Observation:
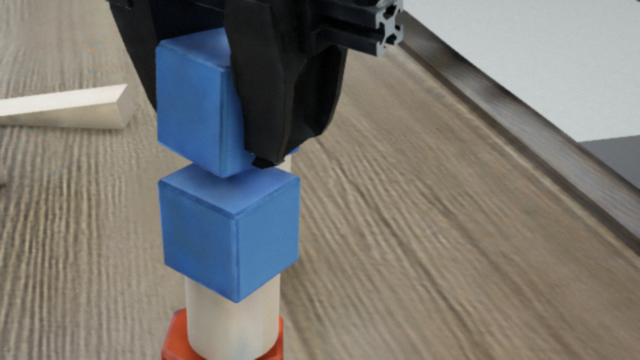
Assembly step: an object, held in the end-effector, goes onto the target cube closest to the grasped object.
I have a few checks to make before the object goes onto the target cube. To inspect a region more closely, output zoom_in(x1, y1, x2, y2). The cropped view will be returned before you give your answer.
zoom_in(90, 10, 370, 290)
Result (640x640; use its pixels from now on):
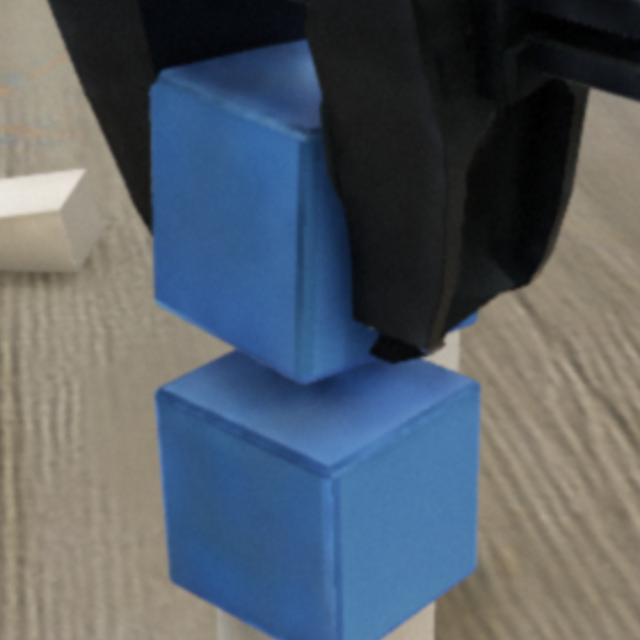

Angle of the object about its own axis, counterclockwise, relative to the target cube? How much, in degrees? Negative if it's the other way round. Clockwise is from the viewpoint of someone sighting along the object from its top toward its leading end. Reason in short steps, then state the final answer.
Across its leading end, its midline runs from (222, 346) to (402, 287)
Matched to the target cube, that would run from (231, 350) to (393, 283)
So it's rolled about 6° clockwise
Final answer: -6

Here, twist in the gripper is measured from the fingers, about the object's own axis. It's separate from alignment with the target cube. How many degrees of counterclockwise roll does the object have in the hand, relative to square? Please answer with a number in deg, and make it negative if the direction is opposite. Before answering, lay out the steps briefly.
Across its leading end, its midline runs from (222, 346) to (402, 287)
Square in the fingers, that would run from (230, 349) to (395, 284)
So it's rolled about 5° clockwise
Final answer: -5

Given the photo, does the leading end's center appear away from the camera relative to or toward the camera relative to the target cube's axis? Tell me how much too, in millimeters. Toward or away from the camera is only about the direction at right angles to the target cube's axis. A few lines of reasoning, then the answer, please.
Leading end at (317, 315), target cube at (318, 384)
Gap along the axis ≈ 5.4 mm
Pushed straight on, it lands at (318, 353)
Its miss has a component of 30.9 px away from the camera
Scale that way ≈ 3.89 px/mm
Offset = 30.9 / 3.89 = 7.9 mm
Final answer: 7.9 mm away

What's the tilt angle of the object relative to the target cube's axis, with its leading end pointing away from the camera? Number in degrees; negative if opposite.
-2

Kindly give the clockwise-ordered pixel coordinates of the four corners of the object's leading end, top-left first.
(149, 305), (329, 252), (482, 324), (302, 390)

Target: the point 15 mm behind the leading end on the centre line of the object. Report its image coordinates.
(320, 201)

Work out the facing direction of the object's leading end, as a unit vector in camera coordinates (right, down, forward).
[-0.08, 0.89, 0.45]

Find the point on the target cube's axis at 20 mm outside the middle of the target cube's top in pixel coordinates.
(314, 233)
